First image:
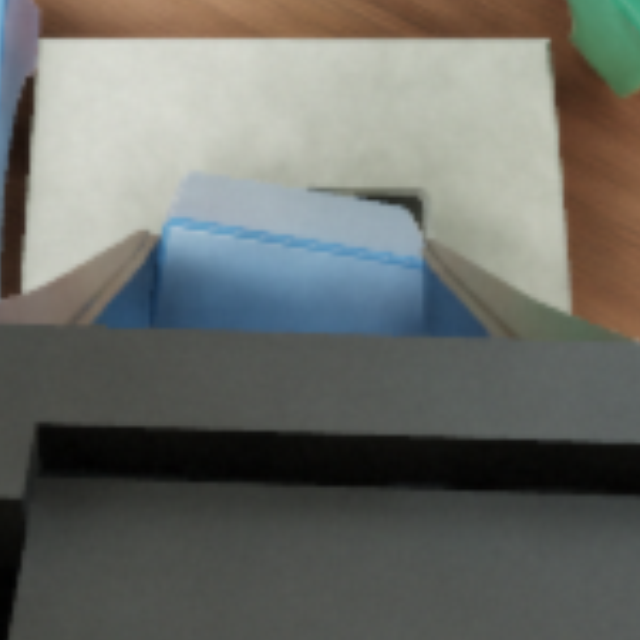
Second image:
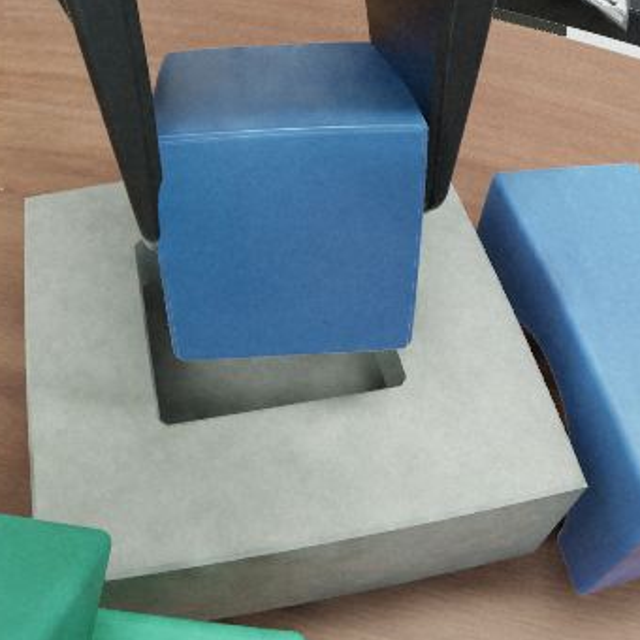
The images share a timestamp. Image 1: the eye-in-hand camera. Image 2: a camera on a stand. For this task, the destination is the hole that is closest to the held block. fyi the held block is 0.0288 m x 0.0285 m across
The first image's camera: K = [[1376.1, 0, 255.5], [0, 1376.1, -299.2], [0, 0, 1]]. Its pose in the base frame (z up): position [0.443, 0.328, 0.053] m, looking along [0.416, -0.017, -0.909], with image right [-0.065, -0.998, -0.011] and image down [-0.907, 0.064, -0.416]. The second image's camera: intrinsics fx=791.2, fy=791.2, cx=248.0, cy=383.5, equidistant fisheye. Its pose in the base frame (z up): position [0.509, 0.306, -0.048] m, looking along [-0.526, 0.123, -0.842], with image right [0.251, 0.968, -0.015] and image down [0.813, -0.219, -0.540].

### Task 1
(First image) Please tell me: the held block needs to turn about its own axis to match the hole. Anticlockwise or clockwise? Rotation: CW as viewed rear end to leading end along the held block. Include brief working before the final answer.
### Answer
Across its leading end, its midline runs from (162, 287) to (397, 328)
Matched to the hole, that would run from (161, 306) to (398, 308)
So it's rolled about 9° clockwise
Answer: anticlockwise
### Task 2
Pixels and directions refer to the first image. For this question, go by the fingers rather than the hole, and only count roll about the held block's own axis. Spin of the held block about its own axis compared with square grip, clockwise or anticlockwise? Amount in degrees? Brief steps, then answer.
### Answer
Across its leading end, its midline runs from (162, 287) to (397, 328)
Square in the fingers, that would run from (161, 303) to (398, 311)
So it's rolled about 8° clockwise
Answer: clockwise, 8°
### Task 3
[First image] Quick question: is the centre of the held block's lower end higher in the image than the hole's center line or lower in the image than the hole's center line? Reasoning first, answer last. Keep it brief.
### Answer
Leading end at (279, 307), hole at (304, 325)
Gap along the axis ≈ 5.5 mm
Pushed straight in, it lands at (279, 308)
Its miss has a component of 17.6 px toward the top of the picture
Scale that way ≈ 8.79 px/mm
Offset = 17.6 / 8.79 = 2.0 mm
Answer: higher
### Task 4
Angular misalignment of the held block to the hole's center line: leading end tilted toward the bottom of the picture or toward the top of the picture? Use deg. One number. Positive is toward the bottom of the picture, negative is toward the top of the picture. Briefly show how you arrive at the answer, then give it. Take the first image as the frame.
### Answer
Leading end at (279, 307)
10 mm back along its center line: (279, 331)
If it were straight, that would be at (280, 306)
The difference has a component of 25.1 px toward the bottom of the picture
At about 9.57 px/mm, that's 25.1 / 9.57 = 2.6 mm
Its rear end leans asin(2.6 / 10) = 15° that way, so its leading end points toward the top of the picture
Answer: -15
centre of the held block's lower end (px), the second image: (287, 289)
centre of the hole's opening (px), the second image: (261, 306)
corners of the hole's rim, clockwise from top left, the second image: (133, 240), (346, 210), (409, 384), (158, 426)
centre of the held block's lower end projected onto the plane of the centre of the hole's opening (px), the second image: (286, 314)
